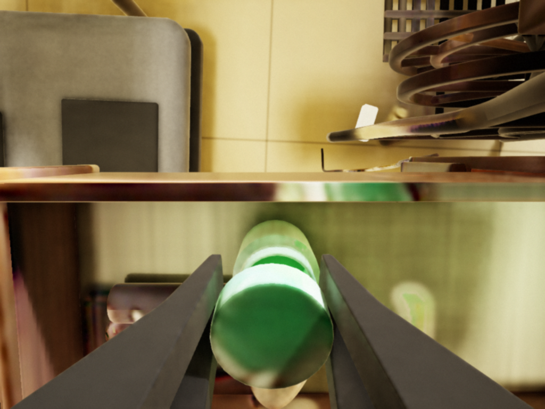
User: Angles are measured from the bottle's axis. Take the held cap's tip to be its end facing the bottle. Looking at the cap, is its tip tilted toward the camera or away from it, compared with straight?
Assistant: toward
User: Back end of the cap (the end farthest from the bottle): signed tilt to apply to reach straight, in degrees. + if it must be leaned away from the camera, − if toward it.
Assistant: -10°
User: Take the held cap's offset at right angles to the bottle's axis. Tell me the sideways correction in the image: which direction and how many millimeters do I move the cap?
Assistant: Right, 2 mm
